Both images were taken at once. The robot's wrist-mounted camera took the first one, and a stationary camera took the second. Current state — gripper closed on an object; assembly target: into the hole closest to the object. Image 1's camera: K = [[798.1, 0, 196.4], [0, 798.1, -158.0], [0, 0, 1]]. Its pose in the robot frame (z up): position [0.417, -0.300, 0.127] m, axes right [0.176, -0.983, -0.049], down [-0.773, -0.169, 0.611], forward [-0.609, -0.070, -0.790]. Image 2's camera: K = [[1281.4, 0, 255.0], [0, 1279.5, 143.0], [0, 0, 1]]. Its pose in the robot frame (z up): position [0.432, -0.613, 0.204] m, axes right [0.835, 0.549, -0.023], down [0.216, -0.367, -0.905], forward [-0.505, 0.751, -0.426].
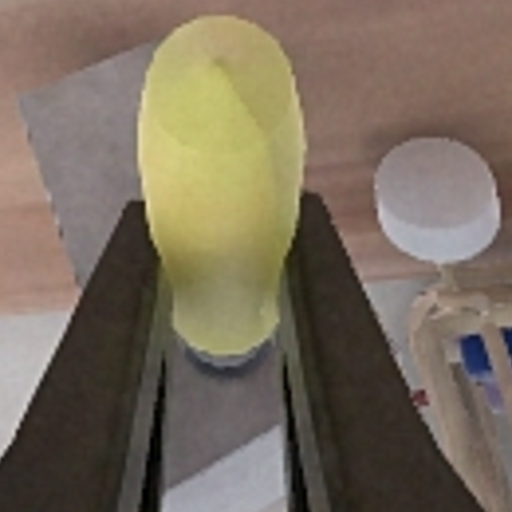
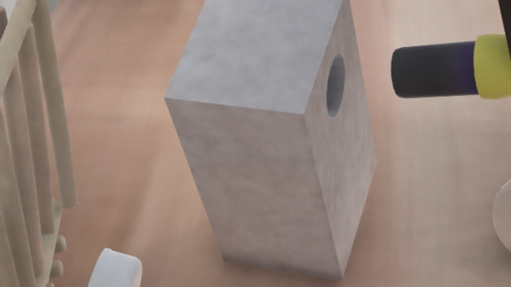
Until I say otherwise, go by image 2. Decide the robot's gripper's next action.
Tilt the object's back end 9.8° down in the image and 5.8° farther from the camera, pivoting on its leading end. Shift the object 5.4 mm down in the image and 3.1 mm farther from the camera. Then push it straight in.
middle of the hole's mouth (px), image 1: (225, 321)
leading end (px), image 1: (224, 316)
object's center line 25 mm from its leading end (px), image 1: (221, 276)
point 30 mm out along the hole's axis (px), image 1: (218, 238)
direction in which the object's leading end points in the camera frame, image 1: [0.04, 0.66, 0.75]
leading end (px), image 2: (398, 73)
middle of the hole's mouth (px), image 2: (335, 86)
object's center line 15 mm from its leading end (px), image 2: (452, 69)
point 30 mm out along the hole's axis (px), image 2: (443, 98)
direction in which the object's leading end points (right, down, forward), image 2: [-0.91, 0.05, 0.41]
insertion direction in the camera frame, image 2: [-0.94, -0.12, 0.31]
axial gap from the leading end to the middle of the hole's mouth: 17.7 mm
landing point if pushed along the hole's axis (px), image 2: (335, 66)
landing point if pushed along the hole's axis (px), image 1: (229, 361)
